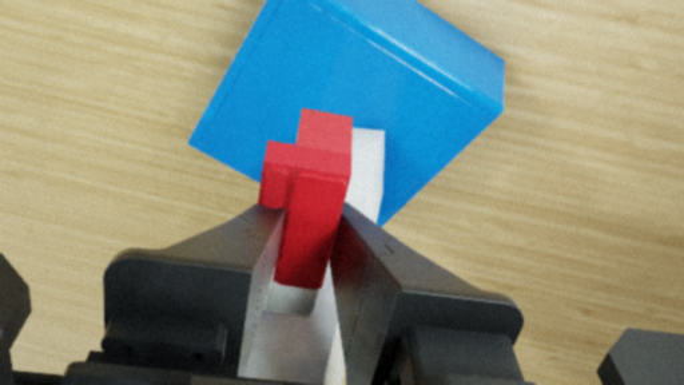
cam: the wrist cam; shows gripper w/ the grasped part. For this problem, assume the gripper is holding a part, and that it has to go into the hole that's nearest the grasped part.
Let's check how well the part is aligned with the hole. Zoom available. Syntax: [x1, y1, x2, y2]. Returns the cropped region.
[100, 85, 400, 385]
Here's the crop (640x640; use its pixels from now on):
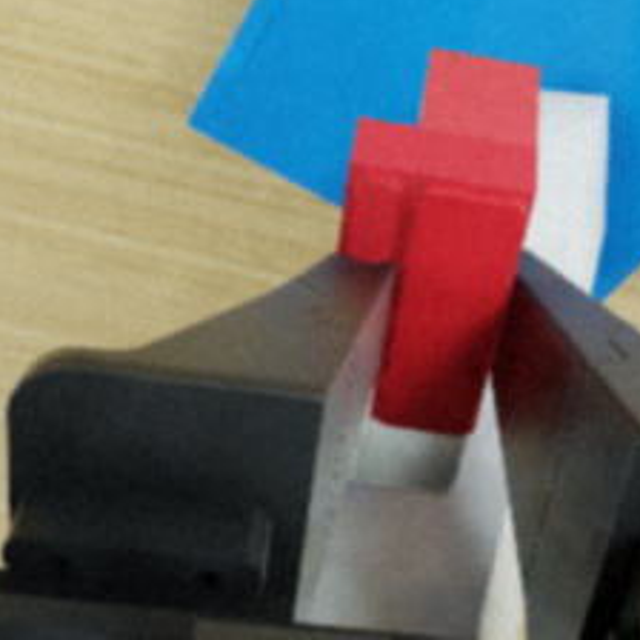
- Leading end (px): (428, 361)
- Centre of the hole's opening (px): (417, 404)
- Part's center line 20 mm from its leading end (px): (448, 269)
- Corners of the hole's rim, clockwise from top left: (387, 324), (495, 337), (450, 495), (329, 477)
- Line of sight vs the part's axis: 43°
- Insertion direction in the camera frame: [0.02, 0.76, 0.65]
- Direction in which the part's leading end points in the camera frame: [-0.19, 0.74, 0.64]
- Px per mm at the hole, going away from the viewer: 4.6
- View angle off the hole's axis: 42°
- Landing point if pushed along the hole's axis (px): (432, 406)
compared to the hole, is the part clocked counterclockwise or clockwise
counterclockwise
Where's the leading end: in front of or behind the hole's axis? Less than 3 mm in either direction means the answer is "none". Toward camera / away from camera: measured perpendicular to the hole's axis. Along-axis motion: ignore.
none
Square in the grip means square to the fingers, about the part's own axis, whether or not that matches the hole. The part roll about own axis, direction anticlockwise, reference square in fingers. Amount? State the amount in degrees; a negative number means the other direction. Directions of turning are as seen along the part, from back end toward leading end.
-2
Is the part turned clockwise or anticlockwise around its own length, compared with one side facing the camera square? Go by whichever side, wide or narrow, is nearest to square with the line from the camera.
Anticlockwise
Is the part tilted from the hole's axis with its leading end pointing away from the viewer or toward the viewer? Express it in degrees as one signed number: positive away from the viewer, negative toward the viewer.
2
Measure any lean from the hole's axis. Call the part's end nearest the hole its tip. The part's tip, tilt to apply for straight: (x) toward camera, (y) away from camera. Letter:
x
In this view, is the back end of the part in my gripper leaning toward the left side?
No
